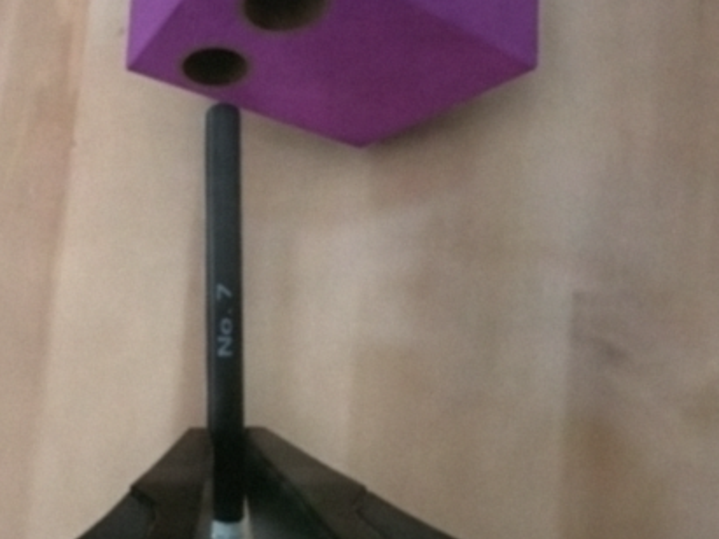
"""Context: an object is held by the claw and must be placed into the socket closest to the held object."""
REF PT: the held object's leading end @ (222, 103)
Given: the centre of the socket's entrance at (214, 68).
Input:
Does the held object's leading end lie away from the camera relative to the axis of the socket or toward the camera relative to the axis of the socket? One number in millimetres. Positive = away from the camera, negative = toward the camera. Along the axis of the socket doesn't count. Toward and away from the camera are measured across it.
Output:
-3.0
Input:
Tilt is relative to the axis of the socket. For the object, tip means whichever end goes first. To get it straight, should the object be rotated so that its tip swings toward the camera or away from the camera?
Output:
Away from the camera
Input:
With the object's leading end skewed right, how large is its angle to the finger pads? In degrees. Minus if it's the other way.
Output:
0.0
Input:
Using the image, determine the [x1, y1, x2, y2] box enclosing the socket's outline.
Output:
[182, 48, 247, 86]
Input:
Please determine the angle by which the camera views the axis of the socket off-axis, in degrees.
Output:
58.6°
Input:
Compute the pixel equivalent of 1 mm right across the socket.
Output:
5.0
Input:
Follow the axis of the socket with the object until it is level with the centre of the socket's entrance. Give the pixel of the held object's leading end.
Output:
(225, 59)
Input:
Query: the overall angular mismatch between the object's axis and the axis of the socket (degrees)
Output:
10.0°
